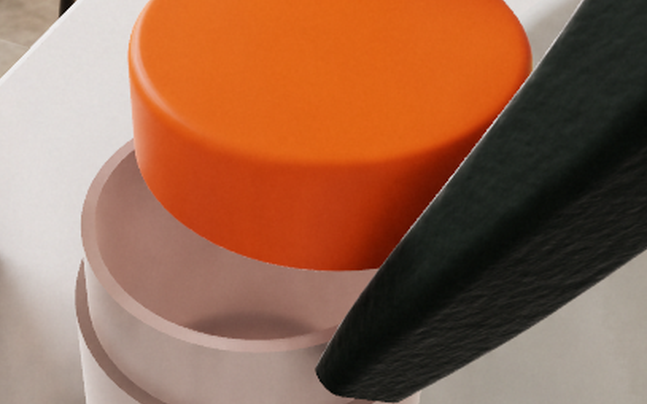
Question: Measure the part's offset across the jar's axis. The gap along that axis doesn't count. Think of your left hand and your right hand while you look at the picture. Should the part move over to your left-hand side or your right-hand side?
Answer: It should move over to the left-hand side.
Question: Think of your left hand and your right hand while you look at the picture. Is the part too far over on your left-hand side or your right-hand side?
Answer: It's too far over on the right-hand side.
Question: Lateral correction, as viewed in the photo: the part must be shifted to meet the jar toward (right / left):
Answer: Left
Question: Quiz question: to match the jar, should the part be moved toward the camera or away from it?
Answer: Toward it
